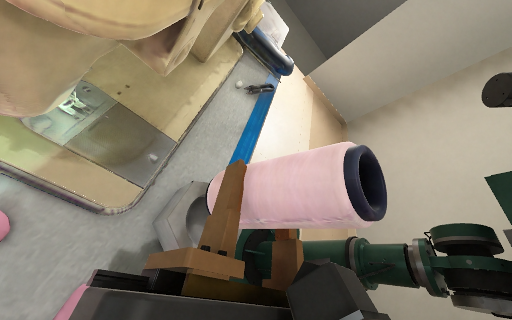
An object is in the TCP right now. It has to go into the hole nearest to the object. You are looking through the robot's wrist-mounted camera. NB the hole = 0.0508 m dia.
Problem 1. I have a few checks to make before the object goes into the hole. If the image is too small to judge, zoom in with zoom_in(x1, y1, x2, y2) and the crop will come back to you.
zoom_in(100, 20, 400, 320)
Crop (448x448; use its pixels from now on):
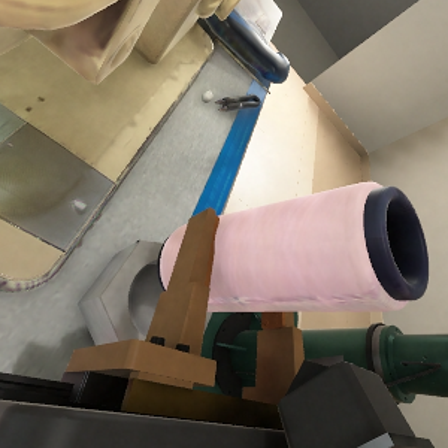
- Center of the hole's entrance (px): x=167, y=298
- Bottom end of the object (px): x=194, y=265
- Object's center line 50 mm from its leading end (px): x=252, y=259
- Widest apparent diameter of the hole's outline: 84 px
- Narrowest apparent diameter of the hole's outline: 72 px
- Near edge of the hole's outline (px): x=128, y=309
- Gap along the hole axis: 29.4 mm
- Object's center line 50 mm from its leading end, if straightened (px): x=254, y=246
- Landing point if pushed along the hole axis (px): x=169, y=273
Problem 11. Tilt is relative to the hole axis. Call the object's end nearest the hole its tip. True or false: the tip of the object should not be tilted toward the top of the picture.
True
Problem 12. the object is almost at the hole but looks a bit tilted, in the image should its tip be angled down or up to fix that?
its tip should be angled down.
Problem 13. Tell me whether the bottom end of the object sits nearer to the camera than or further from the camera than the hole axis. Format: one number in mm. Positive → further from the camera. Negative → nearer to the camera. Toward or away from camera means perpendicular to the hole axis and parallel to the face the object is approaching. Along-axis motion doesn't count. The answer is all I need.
4.7
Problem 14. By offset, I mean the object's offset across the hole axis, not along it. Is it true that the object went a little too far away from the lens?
Yes
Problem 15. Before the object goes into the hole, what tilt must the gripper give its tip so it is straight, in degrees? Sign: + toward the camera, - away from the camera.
+4°
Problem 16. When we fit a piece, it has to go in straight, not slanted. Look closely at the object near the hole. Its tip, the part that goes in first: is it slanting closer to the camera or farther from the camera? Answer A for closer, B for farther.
B
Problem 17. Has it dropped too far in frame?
No
